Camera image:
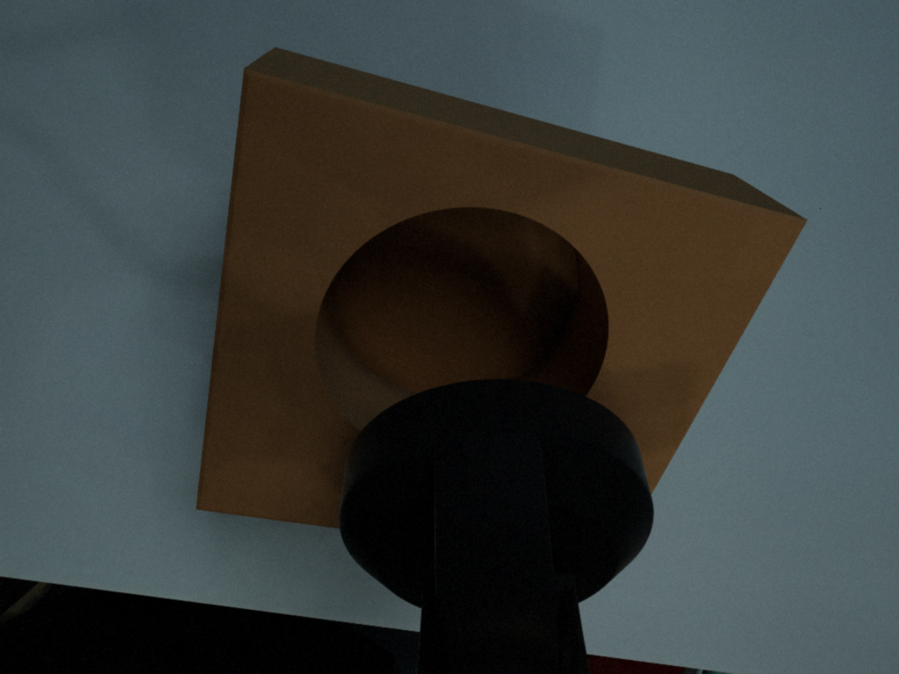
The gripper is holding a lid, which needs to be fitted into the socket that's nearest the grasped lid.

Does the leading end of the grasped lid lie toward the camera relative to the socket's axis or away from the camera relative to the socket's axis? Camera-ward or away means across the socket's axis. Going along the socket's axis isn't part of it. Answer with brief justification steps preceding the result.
Leading end at [492, 479], socket at [463, 348]
Gap along the axis ≈ 18.2 mm
Pushed straight in, it lands at [483, 435]
Its miss has a component of 88.2 px away from the camera
Scale that way ≈ 3.0 px/mm
Offset = 88.2 / 3.0 = 29.4 mm
=> away
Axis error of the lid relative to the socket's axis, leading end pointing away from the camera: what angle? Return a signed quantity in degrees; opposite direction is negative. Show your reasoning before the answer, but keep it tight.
Leading end at [492, 479]
30 mm back along its center line: [498, 592]
If it were straight, that would be at [510, 575]
The difference has a component of 16.9 px away from the camera
At about 2.99 px/mm, that's 16.9 / 2.99 = 5.7 mm
Its tail end leans asin(5.7 / 30) = 11° that way, so its leading end points toward the camera
=> -11
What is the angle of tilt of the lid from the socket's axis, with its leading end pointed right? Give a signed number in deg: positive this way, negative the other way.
6
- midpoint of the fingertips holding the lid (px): [498, 597]
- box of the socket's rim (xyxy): [316, 207, 608, 460]
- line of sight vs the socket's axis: 32 deg
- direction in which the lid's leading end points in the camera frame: [0.00, -0.67, 0.74]
